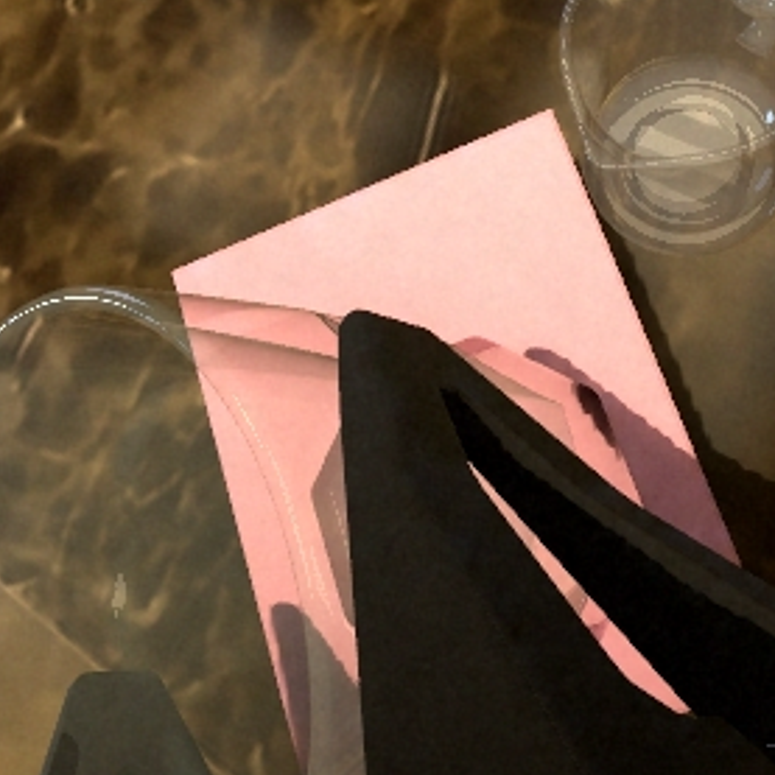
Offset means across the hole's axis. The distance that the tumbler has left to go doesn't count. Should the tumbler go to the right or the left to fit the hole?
It should go to the left.
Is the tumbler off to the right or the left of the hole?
It's off to the right.
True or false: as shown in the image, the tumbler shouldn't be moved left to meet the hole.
False
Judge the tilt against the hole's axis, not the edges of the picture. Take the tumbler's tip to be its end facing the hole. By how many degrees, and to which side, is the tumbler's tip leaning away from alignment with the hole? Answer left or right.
19.6 degrees, right
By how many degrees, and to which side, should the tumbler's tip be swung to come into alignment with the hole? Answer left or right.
19.6 degrees, left
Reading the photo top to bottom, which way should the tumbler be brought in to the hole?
Toward the bottom
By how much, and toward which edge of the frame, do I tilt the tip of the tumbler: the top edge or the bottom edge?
3.4° toward the bottom edge
